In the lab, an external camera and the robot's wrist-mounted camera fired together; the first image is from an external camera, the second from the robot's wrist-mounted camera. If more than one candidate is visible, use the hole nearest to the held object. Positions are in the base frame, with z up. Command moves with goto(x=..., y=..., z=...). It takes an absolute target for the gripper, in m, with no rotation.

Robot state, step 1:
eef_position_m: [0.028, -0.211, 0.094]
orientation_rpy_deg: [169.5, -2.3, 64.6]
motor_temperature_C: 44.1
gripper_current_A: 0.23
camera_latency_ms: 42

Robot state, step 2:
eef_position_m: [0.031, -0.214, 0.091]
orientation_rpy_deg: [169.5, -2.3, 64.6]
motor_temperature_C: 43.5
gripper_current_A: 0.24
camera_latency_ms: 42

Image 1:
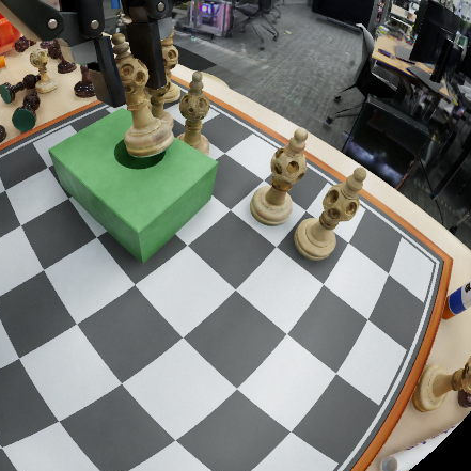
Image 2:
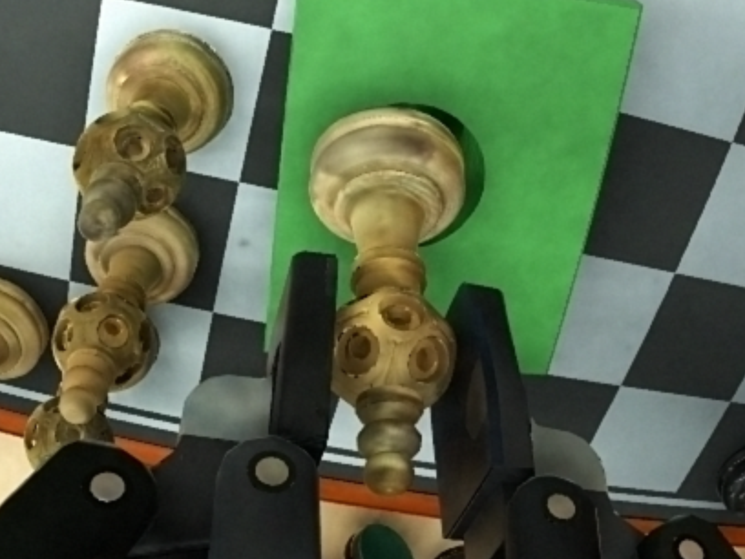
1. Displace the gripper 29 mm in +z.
goto(x=0.031, y=-0.214, z=0.120)
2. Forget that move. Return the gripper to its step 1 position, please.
goto(x=0.028, y=-0.211, z=0.094)
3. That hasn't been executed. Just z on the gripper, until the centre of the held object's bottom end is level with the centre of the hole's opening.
goto(x=0.031, y=-0.214, z=0.086)
